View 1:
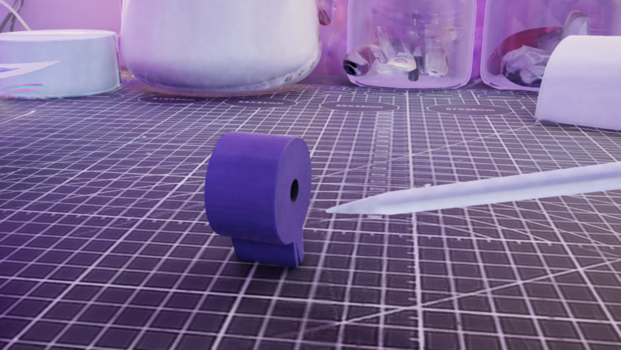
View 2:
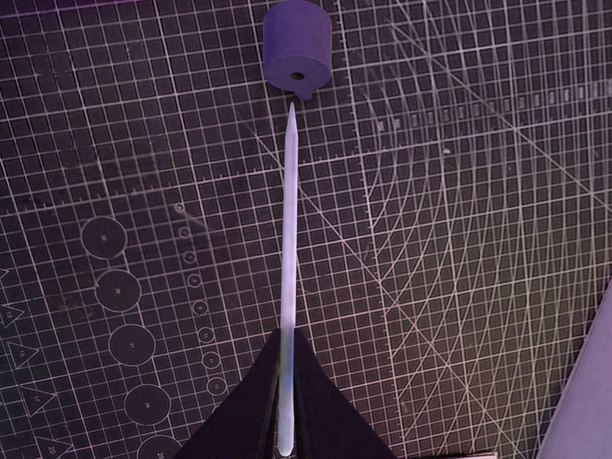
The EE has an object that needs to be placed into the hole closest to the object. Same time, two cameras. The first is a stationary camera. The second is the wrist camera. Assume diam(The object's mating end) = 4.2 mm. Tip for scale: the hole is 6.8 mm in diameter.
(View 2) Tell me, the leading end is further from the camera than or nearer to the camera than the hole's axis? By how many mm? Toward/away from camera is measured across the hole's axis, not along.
4 mm further
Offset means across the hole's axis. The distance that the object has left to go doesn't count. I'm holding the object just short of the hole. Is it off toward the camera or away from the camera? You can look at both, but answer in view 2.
It's off away from the camera.
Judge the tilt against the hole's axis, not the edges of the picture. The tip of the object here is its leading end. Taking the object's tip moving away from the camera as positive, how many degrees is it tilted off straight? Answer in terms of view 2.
14°
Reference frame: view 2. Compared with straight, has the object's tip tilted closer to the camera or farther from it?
Farther from the camera.
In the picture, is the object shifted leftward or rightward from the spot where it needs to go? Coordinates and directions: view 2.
It's shifted leftward.
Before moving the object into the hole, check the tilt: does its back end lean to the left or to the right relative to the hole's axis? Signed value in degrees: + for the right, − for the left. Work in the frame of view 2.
-1
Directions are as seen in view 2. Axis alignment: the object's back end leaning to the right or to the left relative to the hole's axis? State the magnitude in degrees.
1 degree left
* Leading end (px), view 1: [326, 210]
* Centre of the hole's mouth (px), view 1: [294, 190]
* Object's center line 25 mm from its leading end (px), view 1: [411, 200]
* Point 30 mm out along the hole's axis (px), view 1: [396, 202]
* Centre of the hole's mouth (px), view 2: [297, 76]
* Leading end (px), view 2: [292, 102]
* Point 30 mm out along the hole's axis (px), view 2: [296, 141]
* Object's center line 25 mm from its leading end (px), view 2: [291, 150]
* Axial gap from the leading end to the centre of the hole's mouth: 10 mm
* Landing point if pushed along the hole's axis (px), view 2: [292, 80]
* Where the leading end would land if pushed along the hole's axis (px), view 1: [291, 206]
